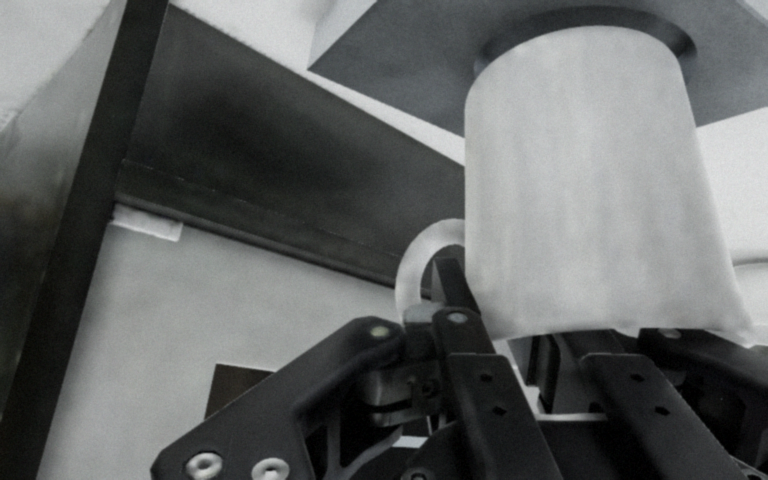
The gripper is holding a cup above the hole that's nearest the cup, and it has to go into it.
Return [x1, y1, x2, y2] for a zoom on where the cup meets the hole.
[300, 0, 740, 440]
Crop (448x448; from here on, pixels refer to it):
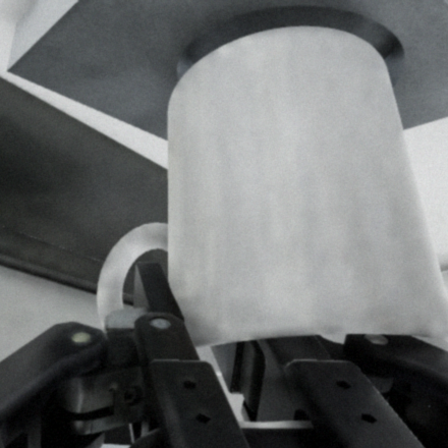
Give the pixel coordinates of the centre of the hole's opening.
(283, 75)
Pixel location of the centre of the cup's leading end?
(270, 91)
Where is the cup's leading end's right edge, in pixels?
(376, 76)
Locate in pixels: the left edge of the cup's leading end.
(173, 105)
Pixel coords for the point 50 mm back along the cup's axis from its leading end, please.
(289, 242)
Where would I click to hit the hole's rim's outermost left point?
(177, 77)
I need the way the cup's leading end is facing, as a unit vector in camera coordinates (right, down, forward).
[0.01, -0.94, 0.35]
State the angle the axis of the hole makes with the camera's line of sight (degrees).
59°
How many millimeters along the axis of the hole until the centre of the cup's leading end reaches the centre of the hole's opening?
8.2 mm
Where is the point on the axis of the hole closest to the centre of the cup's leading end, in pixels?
(281, 98)
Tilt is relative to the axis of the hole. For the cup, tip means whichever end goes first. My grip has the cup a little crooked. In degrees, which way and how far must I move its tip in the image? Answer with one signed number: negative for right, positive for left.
-10°
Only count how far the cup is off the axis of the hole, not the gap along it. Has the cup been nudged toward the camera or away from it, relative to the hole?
Toward it
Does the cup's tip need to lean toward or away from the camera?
It needs to lean toward the camera.
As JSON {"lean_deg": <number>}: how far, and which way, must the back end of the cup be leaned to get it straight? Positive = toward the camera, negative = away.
{"lean_deg": -4}
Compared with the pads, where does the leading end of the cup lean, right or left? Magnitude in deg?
0°
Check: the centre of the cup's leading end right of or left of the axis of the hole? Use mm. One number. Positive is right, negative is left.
-3.6
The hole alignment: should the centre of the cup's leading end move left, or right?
right
